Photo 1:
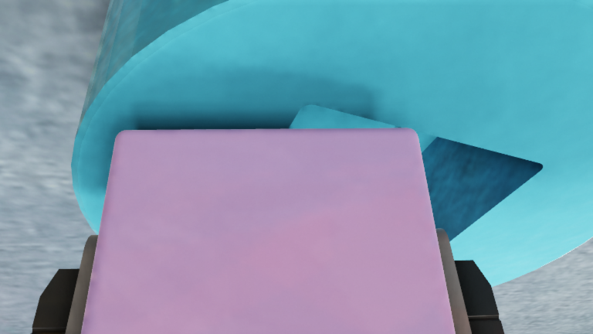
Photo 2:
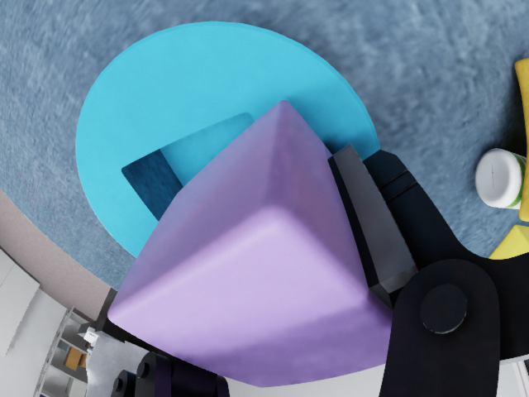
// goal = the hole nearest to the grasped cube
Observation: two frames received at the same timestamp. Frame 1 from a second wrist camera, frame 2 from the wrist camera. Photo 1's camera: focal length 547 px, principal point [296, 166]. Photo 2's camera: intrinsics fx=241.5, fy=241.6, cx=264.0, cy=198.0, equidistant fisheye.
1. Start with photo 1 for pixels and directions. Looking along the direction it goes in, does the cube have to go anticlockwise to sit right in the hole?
No
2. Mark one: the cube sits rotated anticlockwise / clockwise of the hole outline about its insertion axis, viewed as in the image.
anticlockwise
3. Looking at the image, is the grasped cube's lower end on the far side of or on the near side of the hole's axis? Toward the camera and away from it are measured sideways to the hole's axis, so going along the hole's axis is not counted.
Near side
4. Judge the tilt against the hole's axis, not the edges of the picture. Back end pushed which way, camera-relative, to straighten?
Toward the camera.
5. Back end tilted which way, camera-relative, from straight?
Away from the camera.
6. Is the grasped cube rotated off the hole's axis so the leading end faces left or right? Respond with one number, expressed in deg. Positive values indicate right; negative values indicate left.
1
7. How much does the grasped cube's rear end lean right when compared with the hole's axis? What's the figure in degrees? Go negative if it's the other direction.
-1
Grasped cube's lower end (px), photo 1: [269, 201]
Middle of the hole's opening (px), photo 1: [365, 211]
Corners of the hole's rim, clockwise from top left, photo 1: [304, 102], [547, 165], [402, 278], [213, 250]
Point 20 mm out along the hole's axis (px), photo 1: [376, 294]
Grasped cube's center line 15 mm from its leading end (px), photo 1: [270, 270]
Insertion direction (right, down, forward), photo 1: [-0.04, -0.80, 0.59]
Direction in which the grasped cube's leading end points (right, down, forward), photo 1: [-0.03, -0.84, 0.54]
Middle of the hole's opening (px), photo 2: [212, 206]
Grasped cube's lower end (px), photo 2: [277, 204]
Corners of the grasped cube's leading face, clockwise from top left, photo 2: [176, 192], [284, 96], [376, 215], [272, 271]
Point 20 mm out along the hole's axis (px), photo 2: [199, 246]
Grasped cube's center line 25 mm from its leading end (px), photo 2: [273, 260]
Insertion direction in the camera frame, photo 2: [0.05, -0.61, 0.79]
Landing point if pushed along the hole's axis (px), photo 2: [277, 196]
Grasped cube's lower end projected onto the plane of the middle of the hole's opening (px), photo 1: [269, 183]
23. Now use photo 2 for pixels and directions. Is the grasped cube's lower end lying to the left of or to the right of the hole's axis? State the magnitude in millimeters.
Right, 23 mm
